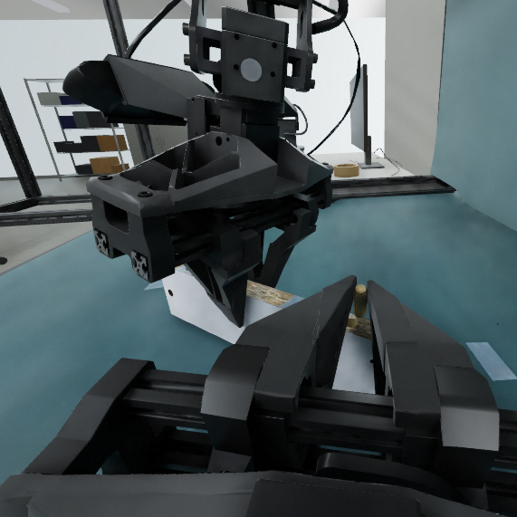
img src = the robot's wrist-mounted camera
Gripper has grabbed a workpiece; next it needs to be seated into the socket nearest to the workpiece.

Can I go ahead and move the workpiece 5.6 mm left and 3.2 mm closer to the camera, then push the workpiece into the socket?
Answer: No. Tilt the workpiece's upper end 20 deg farther from the camera, pivoting on its bottom. Then make that move, and push it straight in.
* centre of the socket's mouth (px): (350, 322)
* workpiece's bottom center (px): (359, 313)
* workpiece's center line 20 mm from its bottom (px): (360, 293)
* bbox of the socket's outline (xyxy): [344, 318, 357, 327]
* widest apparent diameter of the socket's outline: 14 px
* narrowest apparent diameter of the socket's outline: 9 px
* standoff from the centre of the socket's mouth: 3.8 mm
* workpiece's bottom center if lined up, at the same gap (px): (350, 317)
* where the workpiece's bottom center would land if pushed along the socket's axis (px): (359, 319)
